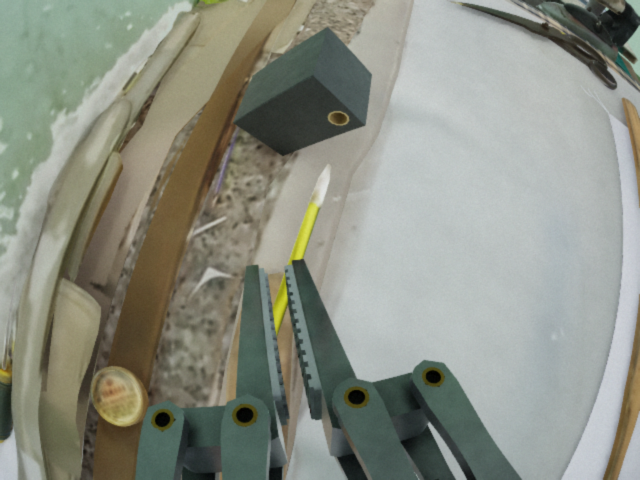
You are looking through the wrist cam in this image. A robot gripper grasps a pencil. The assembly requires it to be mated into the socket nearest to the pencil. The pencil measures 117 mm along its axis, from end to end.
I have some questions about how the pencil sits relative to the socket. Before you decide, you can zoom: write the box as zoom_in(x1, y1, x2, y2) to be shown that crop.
zoom_in(250, 70, 420, 240)
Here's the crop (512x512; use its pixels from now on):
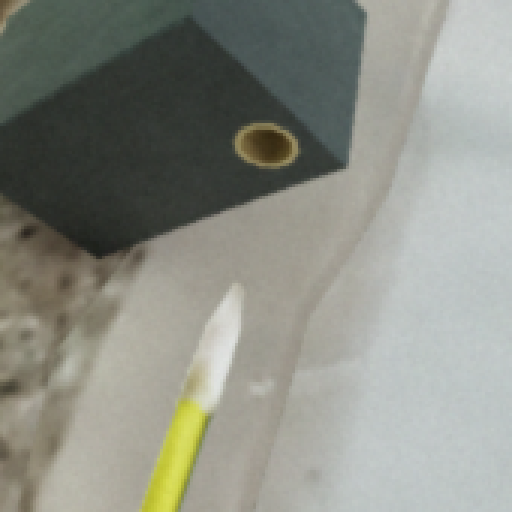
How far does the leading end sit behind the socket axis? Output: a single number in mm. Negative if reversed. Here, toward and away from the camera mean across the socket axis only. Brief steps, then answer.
Leading end at (238, 286), socket at (266, 146)
Gap along the axis ≈ 26.8 mm
Pushed straight in, it lands at (262, 162)
Its miss has a component of 17.2 px away from the viewer
Scale that way ≈ 3.55 px/mm
Offset = 17.2 / 3.55 = 4.8 mm
So: 4.8
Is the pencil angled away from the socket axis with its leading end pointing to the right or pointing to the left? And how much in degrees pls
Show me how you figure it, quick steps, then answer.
Leading end at (238, 286)
30 mm back along its center line: (181, 447)
If it were straight, that would be at (205, 454)
The difference has a component of 25.3 px to the left
At about 6.63 px/mm, that's 25.3 / 6.63 = 3.8 mm
Its tail end leans asin(3.8 / 30) = 7° that way, so its leading end points to the right
So: right, 7°
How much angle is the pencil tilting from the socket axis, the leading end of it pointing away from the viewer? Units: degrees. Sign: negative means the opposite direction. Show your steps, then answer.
Leading end at (238, 286)
30 mm back along its center line: (181, 447)
If it were straight, that would be at (205, 454)
The difference has a component of 0.8 px toward the viewer
At about 2.38 px/mm, that's 0.8 / 2.38 = 0.3 mm
Its tail end leans asin(0.3 / 30) = 1° that way, so its leading end points away from the viewer
So: 1
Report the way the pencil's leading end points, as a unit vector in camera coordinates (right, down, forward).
[0.30, -0.90, 0.31]
